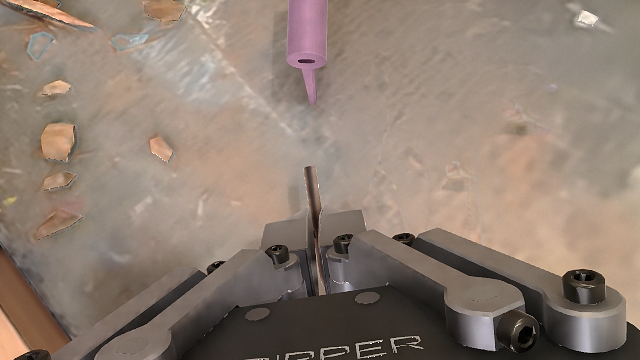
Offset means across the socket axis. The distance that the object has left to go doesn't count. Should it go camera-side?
Yes.
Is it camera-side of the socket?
No.
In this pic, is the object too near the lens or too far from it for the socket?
Too far
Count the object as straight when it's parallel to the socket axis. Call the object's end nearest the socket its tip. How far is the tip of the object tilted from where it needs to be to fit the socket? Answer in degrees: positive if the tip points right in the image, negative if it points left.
-10°
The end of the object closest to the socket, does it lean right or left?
It leans left.
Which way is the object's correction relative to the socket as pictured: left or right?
Left
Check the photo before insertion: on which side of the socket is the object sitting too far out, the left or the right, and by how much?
The right, 1.9 mm
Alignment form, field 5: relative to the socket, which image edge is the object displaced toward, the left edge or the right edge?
Right edge
